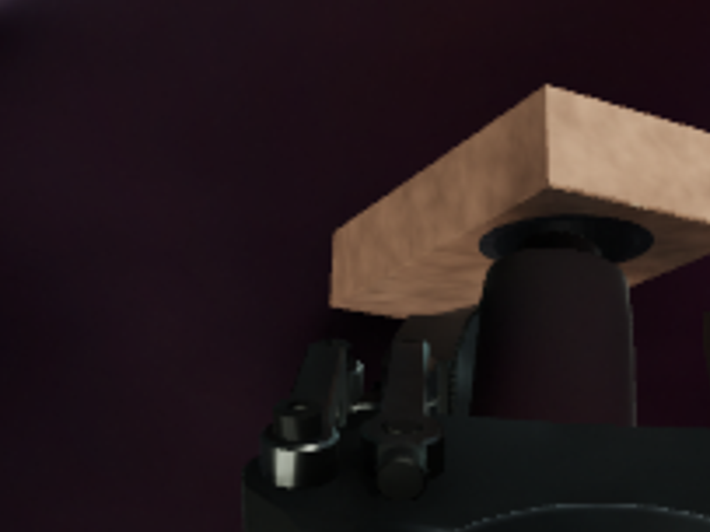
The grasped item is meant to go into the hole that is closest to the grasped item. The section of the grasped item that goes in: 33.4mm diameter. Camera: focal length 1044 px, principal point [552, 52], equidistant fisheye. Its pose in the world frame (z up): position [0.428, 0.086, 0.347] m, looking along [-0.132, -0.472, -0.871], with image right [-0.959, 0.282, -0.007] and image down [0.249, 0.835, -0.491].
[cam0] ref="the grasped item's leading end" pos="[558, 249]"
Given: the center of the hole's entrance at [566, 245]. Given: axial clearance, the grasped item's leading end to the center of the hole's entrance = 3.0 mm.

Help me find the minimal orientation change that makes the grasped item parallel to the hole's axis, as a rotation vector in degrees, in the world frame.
[-11, 3, 4]

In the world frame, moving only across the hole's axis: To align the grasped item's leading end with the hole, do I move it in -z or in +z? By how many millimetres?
Hard to tell from this view: somewhere between 8.0 mm -z and 4.0 mm +z. I'd look again from closer, or from another side.

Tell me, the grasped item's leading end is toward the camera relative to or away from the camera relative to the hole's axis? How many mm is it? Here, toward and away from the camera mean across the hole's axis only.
Can't tell exactly from this view: probably between 15.0 mm toward and 4.0 mm toward. A closer look or another angle would help.

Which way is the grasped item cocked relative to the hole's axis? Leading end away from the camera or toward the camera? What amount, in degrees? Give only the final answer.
Away, 12°

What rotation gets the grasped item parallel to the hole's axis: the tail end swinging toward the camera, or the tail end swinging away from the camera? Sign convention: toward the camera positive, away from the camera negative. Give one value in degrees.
-12

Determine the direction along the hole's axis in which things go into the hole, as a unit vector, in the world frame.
[-0.26, -0.97, 0.00]

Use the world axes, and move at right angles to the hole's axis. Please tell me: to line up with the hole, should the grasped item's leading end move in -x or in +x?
-x

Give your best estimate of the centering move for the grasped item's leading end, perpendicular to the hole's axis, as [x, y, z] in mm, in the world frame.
[-1.8, 0.5, -6.0]

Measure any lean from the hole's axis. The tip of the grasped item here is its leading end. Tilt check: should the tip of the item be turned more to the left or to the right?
left

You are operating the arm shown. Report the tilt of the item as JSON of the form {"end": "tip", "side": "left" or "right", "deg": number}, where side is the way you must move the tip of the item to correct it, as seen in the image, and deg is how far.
{"end": "tip", "side": "left", "deg": 4}

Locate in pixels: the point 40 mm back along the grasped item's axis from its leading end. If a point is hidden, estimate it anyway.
[550, 412]

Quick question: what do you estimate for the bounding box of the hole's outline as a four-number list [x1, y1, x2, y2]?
[493, 220, 639, 267]

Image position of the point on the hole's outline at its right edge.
[639, 242]

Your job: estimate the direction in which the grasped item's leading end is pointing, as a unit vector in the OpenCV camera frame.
[0.05, -0.75, 0.65]

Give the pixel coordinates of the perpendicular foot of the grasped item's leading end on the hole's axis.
[566, 257]

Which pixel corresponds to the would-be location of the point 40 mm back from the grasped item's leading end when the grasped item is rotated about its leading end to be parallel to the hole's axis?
[563, 422]

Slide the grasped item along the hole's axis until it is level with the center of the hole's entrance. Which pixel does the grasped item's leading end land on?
[558, 237]
